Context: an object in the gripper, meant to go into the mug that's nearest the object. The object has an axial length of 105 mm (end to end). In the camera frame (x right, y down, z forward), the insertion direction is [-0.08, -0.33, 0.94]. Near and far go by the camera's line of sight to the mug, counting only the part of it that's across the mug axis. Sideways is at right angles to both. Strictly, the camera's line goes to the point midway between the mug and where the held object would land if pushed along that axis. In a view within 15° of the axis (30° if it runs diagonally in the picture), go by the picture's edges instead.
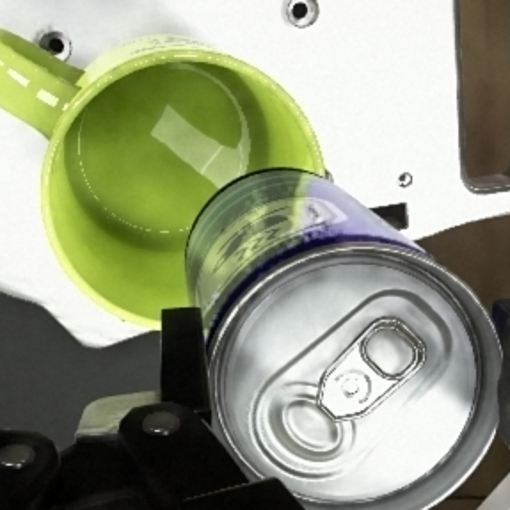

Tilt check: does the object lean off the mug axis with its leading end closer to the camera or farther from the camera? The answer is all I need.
Farther
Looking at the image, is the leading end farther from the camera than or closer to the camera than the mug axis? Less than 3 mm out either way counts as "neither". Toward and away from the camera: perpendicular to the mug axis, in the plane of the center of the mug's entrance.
Farther
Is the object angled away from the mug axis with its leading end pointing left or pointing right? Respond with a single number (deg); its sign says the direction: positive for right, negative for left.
1
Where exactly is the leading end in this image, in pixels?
[278, 261]
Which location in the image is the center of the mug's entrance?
[185, 198]
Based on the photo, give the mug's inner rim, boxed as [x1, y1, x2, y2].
[50, 61, 316, 323]
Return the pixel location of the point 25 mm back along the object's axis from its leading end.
[290, 282]
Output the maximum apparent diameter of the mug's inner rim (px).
269
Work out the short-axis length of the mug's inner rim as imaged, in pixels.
262
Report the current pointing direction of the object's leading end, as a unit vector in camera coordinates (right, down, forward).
[-0.02, -0.26, 0.97]
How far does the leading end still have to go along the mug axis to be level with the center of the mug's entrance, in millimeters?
Unclear when looking along the axis: probably 11 to 41 mm. A look from the side would help.
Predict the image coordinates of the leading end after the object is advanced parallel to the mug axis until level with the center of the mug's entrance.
[262, 235]
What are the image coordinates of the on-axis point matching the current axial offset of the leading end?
[193, 220]
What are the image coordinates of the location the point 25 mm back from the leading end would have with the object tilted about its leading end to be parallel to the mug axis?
[296, 289]
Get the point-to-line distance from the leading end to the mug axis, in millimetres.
26
